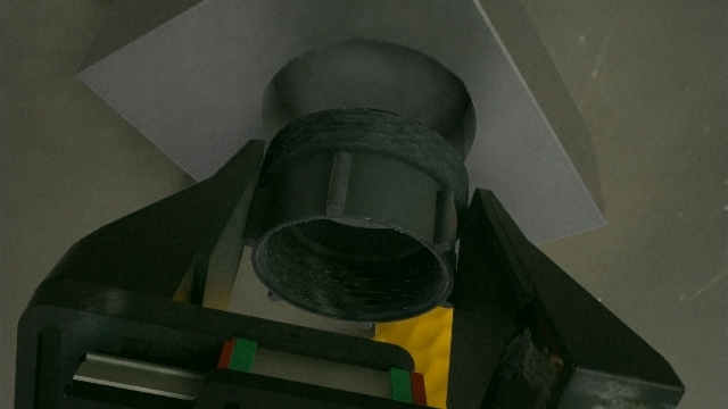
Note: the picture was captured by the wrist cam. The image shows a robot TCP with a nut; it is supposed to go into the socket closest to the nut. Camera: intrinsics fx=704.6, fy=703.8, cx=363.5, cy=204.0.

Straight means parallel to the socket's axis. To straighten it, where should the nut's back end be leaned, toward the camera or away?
It should be leaned toward the camera.

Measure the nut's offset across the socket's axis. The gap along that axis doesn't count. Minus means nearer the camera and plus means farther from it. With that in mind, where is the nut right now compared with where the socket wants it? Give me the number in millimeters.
+5 mm

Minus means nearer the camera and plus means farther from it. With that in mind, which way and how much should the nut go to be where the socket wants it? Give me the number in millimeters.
-5 mm

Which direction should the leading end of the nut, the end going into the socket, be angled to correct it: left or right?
left

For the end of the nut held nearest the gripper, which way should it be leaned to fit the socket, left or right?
right

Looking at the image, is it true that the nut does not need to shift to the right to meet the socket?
Yes

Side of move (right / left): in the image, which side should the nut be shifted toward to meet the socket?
Left

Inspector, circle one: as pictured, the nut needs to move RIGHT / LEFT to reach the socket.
Left
